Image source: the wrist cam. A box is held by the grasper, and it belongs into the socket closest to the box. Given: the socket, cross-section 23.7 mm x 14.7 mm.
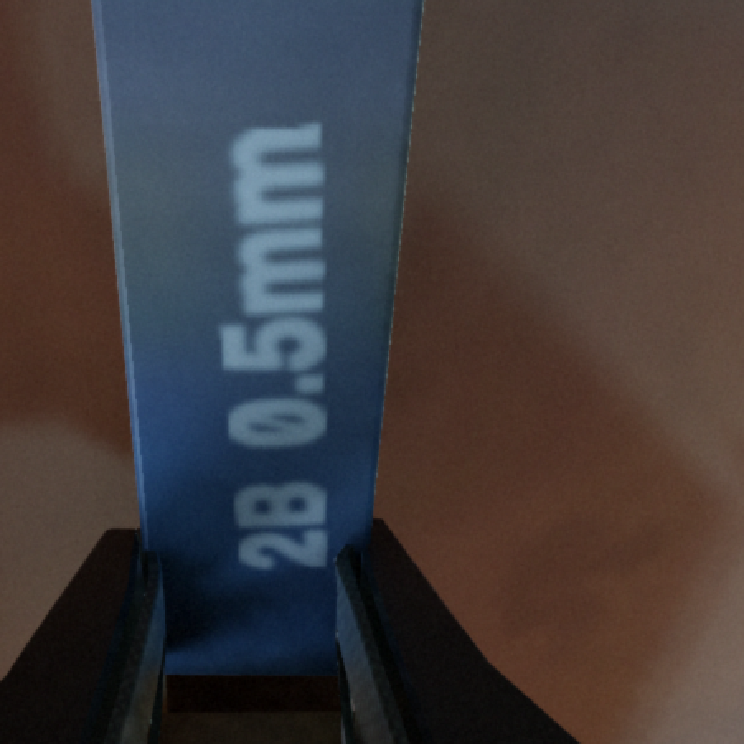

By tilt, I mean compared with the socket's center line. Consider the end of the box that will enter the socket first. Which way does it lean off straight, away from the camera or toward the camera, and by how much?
Away from the camera, 9°
